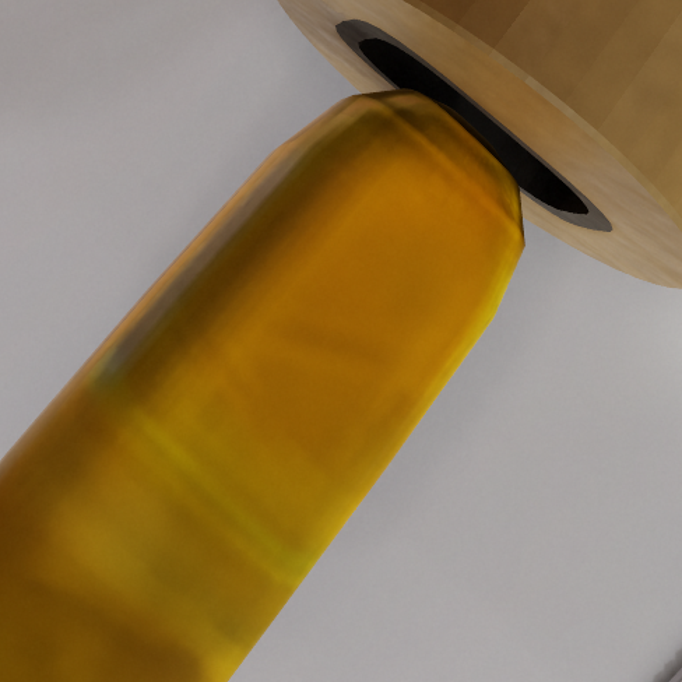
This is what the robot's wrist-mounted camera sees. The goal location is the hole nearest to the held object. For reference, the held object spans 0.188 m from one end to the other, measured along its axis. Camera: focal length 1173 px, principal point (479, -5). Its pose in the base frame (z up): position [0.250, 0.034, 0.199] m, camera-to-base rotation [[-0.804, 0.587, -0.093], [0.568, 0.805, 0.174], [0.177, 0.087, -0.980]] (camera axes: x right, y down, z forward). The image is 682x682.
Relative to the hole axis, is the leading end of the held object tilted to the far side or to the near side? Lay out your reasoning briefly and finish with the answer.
If it were straight, the held object would be seen about 79° from end-on
It's seen about 68° from end-on
Its rear end leans 79 - 68 = 11° to the near side, so its leading end points to the far side
Answer: far side

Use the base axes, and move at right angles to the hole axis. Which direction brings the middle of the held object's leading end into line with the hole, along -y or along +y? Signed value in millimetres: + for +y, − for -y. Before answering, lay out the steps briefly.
Move right ≈ 0.2 mm, along [-0.29, 0.92, 0.25]
Move to the far side ≈ -0.5 mm, along [0.17, 0.31, -0.93]
y: 0.2 × 0.92 + -0.5 × 0.31 = 0.0 mm
Answer: 0.0

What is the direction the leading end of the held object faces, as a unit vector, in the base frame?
[-0.90, -0.14, -0.41]

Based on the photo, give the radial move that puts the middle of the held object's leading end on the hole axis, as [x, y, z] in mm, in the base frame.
[-0.2, 0.1, 0.5]

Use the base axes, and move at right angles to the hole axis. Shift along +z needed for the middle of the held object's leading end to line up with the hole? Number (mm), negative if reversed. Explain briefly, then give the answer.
Move right ≈ 0.2 mm, along [-0.29, 0.92, 0.25]
Move to the far side ≈ -0.5 mm, along [0.17, 0.31, -0.93]
z: 0.2 × 0.25 + -0.5 × -0.93 = 0.5 mm
Answer: +0.5
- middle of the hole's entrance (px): (472, 128)
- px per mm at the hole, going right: 9.1
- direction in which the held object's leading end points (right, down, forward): [0.57, -0.68, 0.46]
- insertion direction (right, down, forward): [0.58, -0.76, 0.29]
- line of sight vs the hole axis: 78°

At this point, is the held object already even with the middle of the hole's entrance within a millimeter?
yes
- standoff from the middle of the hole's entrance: 0.6 mm
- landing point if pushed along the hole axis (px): (469, 127)
